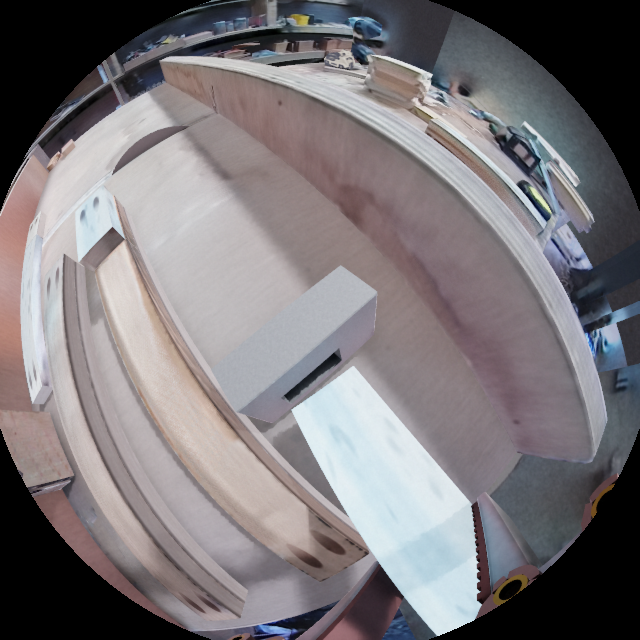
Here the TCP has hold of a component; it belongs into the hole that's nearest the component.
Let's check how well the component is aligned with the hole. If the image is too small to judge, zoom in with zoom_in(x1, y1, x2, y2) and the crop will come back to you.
zoom_in(190, 320, 500, 630)
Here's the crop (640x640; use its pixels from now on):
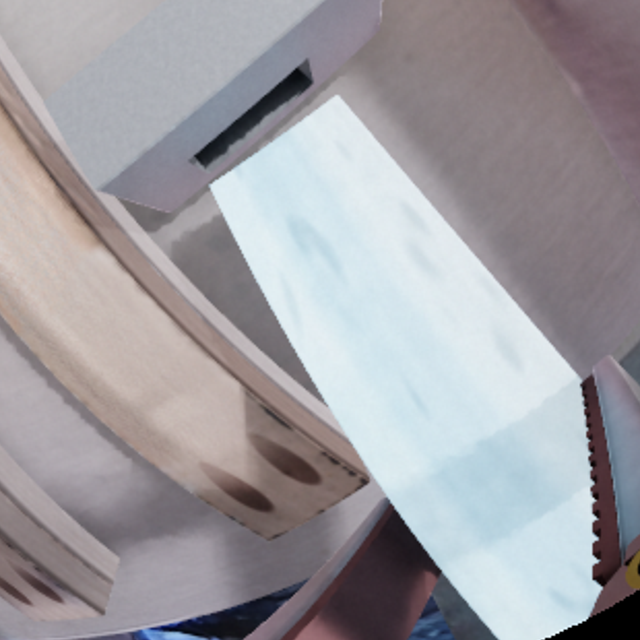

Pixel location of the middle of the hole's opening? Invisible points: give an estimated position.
(255,119)

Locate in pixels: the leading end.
(286,155)

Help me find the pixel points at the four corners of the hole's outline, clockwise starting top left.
(187,161), (308,57), (313,83), (208,174)

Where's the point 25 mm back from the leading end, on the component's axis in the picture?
(330,222)

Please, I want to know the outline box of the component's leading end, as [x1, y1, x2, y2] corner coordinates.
[208, 93, 356, 208]

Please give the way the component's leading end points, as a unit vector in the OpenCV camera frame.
[-0.43, -0.49, 0.76]

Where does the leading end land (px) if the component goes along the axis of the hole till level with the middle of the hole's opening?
(254,120)

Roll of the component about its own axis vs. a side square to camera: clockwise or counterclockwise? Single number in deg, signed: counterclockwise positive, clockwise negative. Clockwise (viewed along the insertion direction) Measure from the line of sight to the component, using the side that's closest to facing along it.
5

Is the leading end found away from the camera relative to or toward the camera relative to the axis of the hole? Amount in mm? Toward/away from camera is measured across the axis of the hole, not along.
0 mm

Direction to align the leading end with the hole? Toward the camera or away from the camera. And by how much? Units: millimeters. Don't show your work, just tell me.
0 mm

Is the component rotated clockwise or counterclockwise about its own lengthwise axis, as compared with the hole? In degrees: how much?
4 degrees counterclockwise

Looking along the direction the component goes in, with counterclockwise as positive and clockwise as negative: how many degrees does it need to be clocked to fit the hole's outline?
-4°

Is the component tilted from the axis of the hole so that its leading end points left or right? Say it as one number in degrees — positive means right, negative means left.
8

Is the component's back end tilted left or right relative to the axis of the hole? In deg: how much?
8 degrees left

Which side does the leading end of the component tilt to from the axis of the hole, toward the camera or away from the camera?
away
